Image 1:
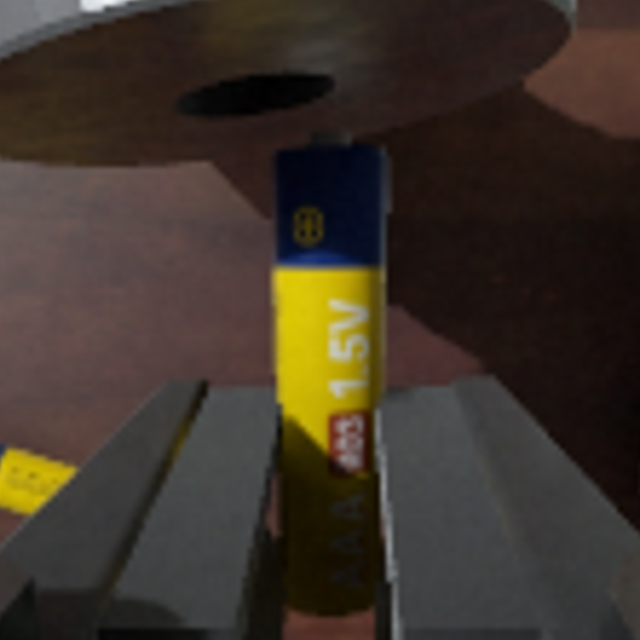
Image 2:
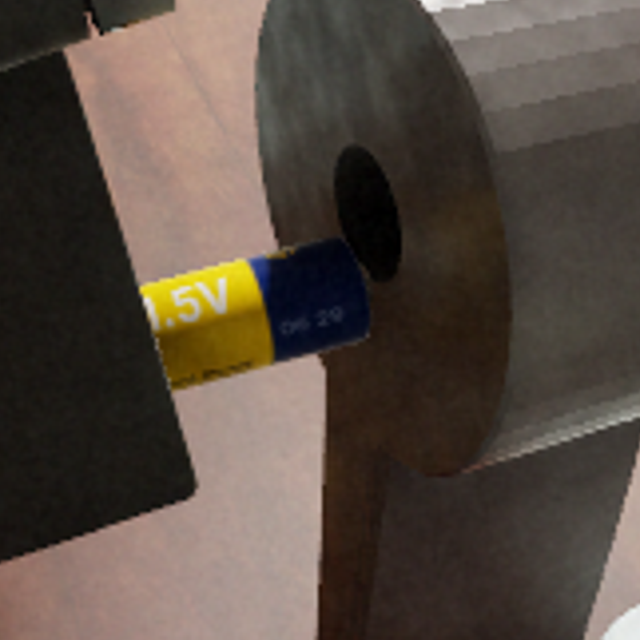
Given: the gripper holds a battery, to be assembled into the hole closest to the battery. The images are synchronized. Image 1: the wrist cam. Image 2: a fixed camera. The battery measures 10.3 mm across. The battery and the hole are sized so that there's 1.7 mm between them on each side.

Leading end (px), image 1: (329, 131)
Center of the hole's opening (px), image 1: (254, 96)
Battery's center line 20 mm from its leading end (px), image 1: (329, 364)
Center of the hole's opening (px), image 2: (366, 214)
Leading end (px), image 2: (367, 283)
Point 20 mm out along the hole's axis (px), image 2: (177, 260)
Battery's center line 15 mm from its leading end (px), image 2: (217, 323)
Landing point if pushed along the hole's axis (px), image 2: (394, 276)
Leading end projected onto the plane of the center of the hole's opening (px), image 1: (325, 95)
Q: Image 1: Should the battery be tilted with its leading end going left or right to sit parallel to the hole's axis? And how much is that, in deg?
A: Left, 7°
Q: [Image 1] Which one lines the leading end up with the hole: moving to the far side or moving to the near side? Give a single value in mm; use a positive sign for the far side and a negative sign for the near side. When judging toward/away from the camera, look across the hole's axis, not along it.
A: -3.4
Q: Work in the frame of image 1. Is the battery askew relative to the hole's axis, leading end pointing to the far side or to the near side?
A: Near side
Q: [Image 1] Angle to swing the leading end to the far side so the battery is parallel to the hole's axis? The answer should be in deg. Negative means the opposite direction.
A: +7
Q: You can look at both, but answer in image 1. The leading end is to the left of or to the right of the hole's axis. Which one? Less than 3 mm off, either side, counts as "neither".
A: Right
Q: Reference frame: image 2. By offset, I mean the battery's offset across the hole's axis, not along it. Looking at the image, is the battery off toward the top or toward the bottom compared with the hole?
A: It's off toward the bottom of the image.
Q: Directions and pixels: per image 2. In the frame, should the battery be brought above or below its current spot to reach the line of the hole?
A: Above
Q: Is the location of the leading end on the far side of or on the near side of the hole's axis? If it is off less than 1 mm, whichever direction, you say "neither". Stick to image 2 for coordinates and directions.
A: Near side
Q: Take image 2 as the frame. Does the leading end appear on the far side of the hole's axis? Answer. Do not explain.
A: No
